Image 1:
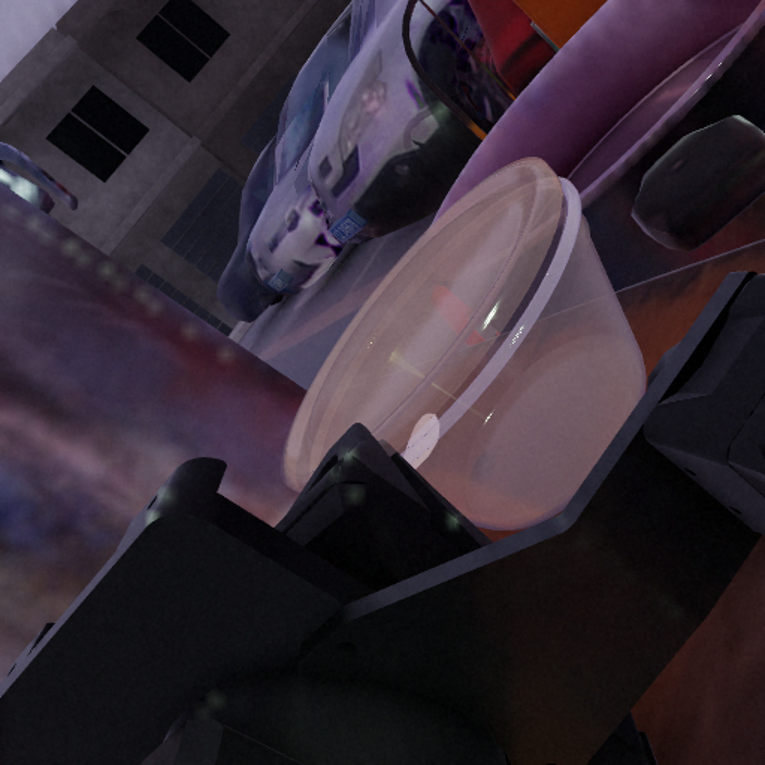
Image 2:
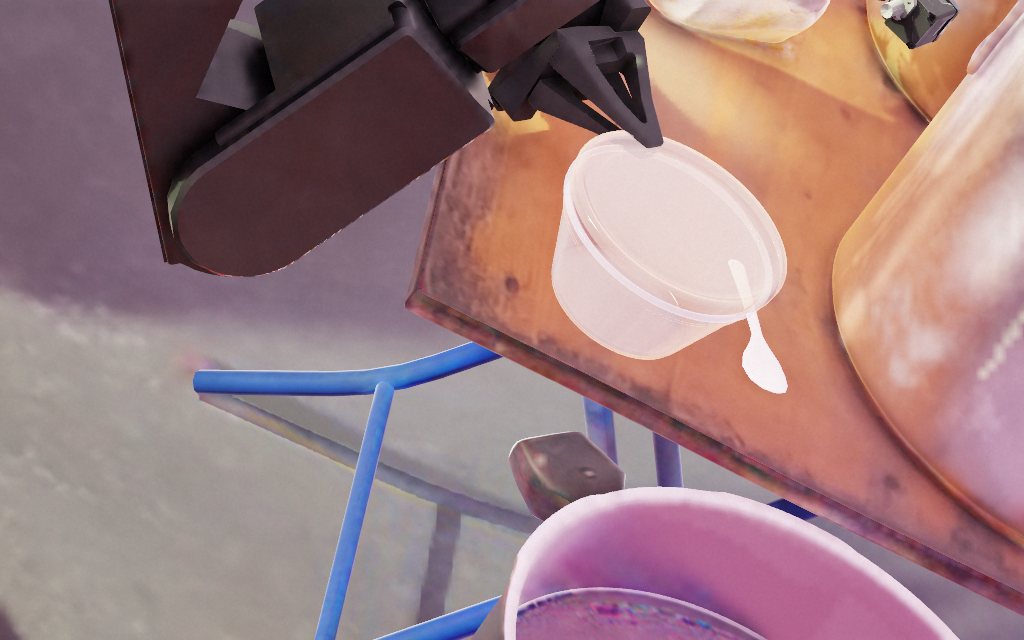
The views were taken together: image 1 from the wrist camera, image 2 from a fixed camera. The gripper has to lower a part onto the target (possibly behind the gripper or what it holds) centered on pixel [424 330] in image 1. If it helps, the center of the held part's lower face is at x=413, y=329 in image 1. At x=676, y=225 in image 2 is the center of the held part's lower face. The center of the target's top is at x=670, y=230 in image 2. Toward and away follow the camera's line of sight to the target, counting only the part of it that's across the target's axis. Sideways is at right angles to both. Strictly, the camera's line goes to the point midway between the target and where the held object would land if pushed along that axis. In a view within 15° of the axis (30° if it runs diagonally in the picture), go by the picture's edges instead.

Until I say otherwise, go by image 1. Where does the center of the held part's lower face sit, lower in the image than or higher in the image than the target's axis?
lower
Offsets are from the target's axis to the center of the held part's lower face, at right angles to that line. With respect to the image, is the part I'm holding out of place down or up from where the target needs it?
down
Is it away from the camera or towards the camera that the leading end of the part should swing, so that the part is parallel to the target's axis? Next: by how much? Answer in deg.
0°
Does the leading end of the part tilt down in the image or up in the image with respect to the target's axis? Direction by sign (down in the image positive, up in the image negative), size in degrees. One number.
0
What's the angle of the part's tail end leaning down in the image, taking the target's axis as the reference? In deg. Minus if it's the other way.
0
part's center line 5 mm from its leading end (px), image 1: x=402, y=321
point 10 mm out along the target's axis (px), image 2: x=679, y=218
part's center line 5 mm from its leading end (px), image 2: x=680, y=220
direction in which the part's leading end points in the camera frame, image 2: [-0.46, 0.67, 0.59]
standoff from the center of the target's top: 3.3 mm
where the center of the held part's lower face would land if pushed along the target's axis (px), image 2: x=673, y=229
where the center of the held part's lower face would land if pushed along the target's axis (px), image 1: x=419, y=334
